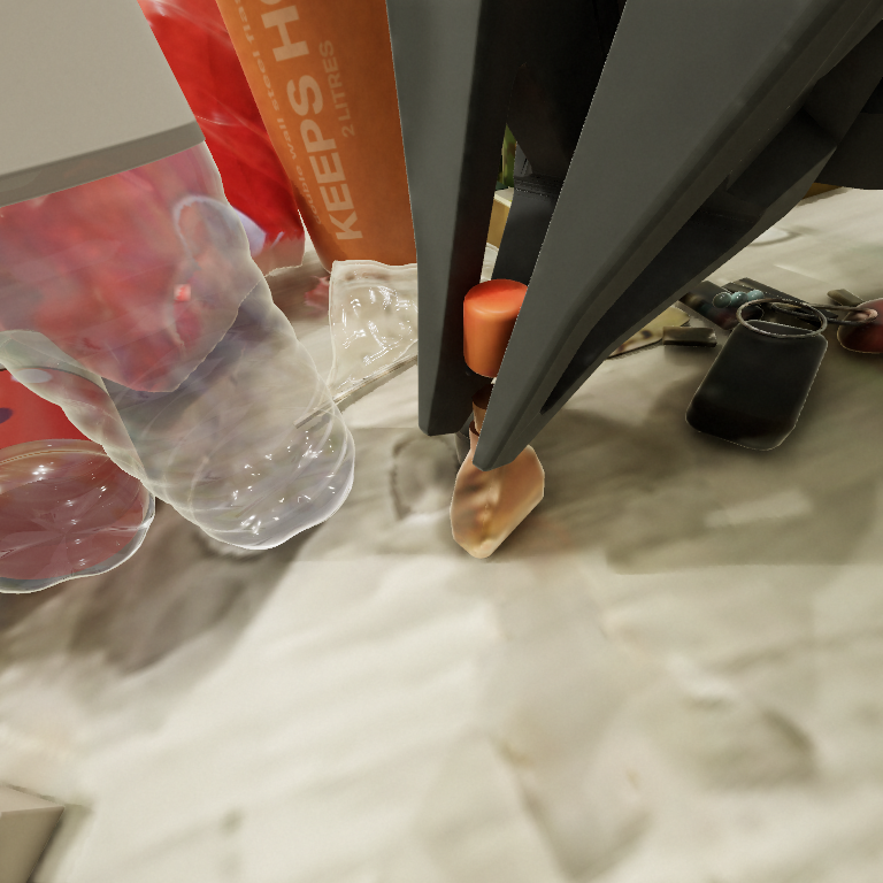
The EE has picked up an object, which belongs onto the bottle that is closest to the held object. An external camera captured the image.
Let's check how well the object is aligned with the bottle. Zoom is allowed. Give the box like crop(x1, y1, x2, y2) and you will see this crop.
crop(340, 240, 560, 460)
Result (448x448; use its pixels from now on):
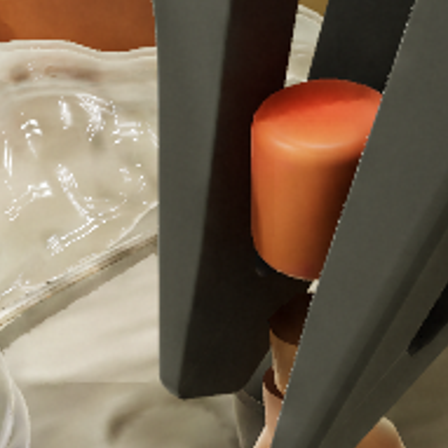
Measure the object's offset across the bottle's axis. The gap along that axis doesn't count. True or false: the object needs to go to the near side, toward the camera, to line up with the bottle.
False
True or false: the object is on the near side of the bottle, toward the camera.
True
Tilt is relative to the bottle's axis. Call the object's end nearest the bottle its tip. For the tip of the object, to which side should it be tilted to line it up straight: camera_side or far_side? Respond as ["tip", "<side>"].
["tip", "camera_side"]
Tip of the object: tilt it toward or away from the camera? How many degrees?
Toward, 4°
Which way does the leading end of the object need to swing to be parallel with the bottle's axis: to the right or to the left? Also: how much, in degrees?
Right, 4 degrees
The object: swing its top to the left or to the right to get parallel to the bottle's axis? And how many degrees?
Left, 4 degrees
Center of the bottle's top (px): [309, 318]
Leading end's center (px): [318, 241]
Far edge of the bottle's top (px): [308, 291]
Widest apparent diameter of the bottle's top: 83 px
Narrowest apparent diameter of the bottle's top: 55 px
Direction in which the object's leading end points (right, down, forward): [0.08, 0.61, 0.79]
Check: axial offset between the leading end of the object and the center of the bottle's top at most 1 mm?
No
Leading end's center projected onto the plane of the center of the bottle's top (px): [322, 340]
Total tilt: 5 degrees
